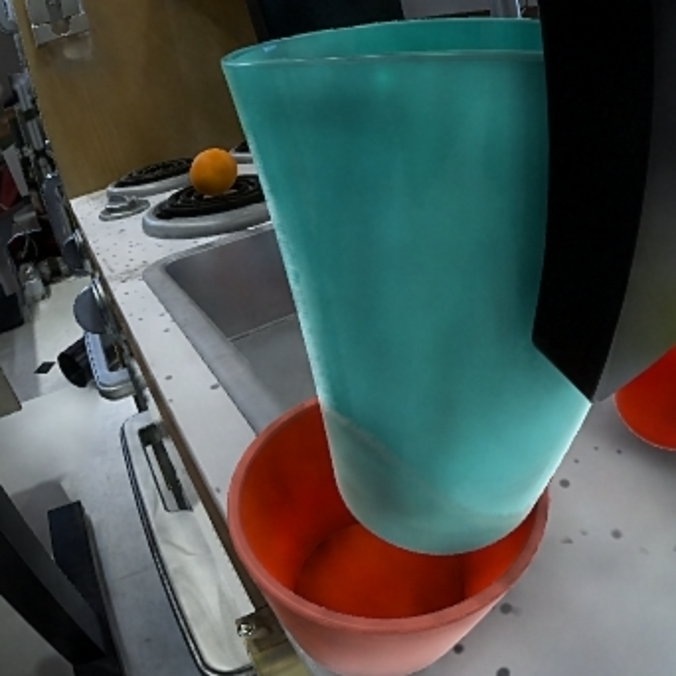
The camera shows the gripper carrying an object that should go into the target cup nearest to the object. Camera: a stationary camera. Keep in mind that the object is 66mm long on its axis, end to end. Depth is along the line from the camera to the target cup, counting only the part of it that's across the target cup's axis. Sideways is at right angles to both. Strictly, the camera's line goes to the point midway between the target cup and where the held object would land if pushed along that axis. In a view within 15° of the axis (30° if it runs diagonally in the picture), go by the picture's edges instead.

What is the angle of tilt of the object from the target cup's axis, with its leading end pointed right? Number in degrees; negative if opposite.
-1

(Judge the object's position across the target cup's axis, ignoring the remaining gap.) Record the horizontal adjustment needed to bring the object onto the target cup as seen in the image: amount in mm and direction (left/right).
8.6 mm left

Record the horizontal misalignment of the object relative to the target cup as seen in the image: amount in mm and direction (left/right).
8.6 mm right

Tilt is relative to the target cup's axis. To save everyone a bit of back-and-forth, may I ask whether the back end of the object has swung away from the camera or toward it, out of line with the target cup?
Toward
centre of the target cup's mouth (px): [389, 479]
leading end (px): [439, 461]
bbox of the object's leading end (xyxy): [334, 386, 541, 558]
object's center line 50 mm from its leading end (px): [463, 170]
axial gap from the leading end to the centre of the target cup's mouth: 0.38 cm
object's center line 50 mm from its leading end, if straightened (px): [450, 157]
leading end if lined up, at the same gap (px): [390, 465]
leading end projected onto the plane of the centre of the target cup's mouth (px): [437, 476]
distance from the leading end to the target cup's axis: 0.87 cm
